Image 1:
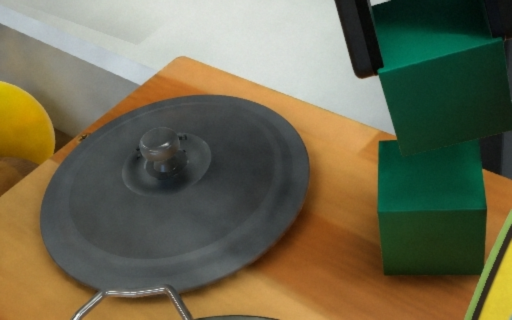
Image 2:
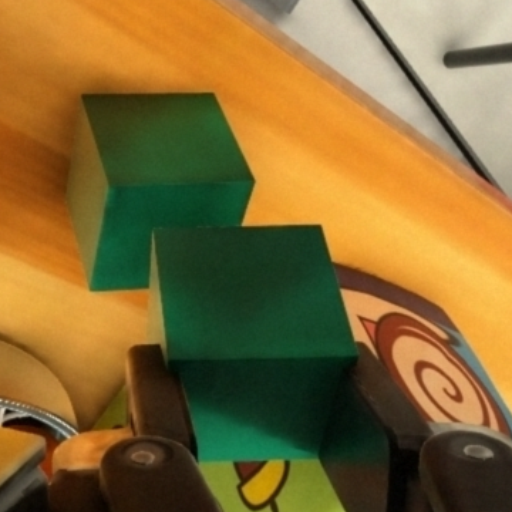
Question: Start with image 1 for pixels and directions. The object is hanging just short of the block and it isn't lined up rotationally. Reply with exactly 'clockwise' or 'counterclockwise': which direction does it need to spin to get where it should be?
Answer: clockwise
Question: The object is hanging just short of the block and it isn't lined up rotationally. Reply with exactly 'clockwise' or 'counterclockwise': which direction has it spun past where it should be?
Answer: counterclockwise
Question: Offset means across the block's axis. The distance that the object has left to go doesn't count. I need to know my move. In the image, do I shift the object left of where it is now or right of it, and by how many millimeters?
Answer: Left of it, 5.1 mm
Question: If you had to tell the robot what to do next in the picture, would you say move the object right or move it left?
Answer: I'd say move it left.
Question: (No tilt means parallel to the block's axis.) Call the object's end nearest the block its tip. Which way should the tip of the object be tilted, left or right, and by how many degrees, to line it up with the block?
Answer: Left, 9 degrees
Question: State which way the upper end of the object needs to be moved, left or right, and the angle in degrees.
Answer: Right, 9 degrees
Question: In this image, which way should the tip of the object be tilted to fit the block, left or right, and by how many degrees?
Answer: Left, 9 degrees
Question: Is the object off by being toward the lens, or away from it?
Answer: Away from the lens, 6.6 mm.
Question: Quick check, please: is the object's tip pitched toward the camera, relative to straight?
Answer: No
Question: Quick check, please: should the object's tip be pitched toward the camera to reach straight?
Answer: Yes
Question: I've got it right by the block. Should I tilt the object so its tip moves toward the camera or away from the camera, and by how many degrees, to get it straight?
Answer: Tip toward the camera, 2°
